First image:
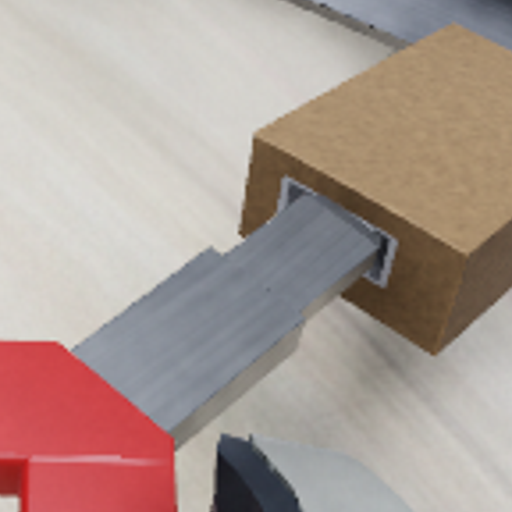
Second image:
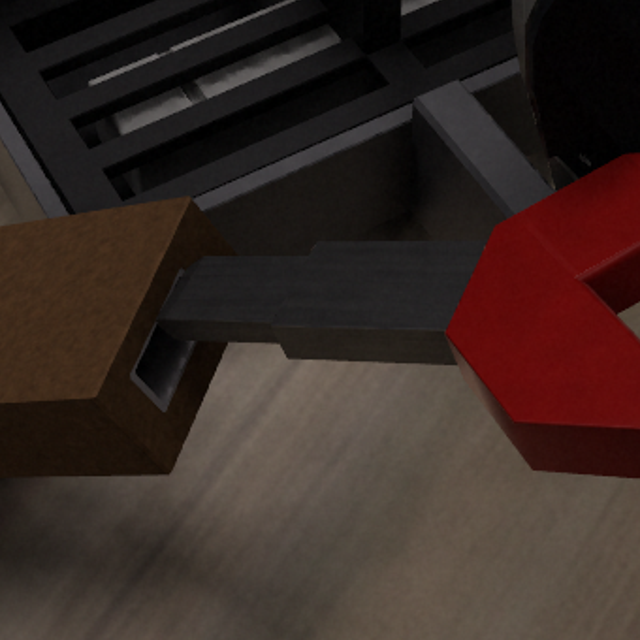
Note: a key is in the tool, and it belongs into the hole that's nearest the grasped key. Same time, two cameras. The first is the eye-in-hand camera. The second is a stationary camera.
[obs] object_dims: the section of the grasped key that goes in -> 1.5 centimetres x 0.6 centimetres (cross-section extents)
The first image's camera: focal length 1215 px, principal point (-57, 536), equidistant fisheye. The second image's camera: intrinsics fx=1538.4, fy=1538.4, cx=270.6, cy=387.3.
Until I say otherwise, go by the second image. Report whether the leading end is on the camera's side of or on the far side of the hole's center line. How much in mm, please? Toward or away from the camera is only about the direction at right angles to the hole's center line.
1 mm to the camera's side
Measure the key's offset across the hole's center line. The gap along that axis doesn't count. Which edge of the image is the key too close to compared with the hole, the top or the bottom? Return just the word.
top
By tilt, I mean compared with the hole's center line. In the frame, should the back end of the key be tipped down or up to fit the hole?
up
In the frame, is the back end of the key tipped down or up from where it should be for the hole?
down
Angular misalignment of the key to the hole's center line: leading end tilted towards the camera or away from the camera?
Towards
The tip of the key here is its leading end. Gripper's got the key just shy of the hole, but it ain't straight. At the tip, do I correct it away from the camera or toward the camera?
Away
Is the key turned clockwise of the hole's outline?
Yes.
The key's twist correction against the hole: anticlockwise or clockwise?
The twist correction is anticlockwise.
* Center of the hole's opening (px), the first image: (334, 231)
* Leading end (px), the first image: (352, 219)
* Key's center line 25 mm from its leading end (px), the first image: (224, 319)
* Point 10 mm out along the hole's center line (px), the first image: (290, 261)
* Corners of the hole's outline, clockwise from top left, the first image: (289, 180), (390, 239), (379, 282), (281, 224)
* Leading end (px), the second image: (172, 297)
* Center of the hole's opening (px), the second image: (172, 339)
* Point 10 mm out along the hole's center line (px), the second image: (231, 334)
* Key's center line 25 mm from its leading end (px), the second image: (339, 300)
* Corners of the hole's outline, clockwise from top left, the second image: (180, 275), (209, 308), (165, 405), (134, 372)
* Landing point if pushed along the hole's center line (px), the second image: (161, 298)
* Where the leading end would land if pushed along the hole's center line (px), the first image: (360, 213)
